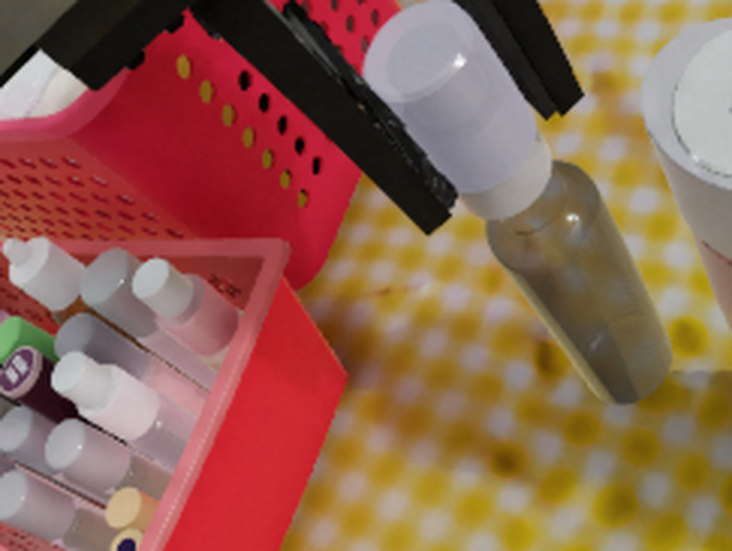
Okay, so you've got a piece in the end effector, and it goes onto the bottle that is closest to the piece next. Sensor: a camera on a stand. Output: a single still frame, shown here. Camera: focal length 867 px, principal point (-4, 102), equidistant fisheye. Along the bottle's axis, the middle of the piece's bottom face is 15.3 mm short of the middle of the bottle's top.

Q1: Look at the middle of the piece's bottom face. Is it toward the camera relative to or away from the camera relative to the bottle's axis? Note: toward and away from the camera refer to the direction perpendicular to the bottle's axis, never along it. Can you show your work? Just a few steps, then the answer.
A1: Bottom at (504, 172), bottle at (530, 197)
Gap along the axis ≈ 15.3 mm
Pushed straight on, it lands at (528, 209)
Its miss has a component of 8.9 px toward the camera
Scale that way ≈ 3.26 px/mm
Offset = 8.9 / 3.26 = 2.7 mm
Answer: Toward
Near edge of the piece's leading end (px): (527, 207)
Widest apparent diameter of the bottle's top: 76 px
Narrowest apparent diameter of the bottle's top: 57 px
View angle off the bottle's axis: 40°
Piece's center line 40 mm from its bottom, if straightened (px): (422, 58)
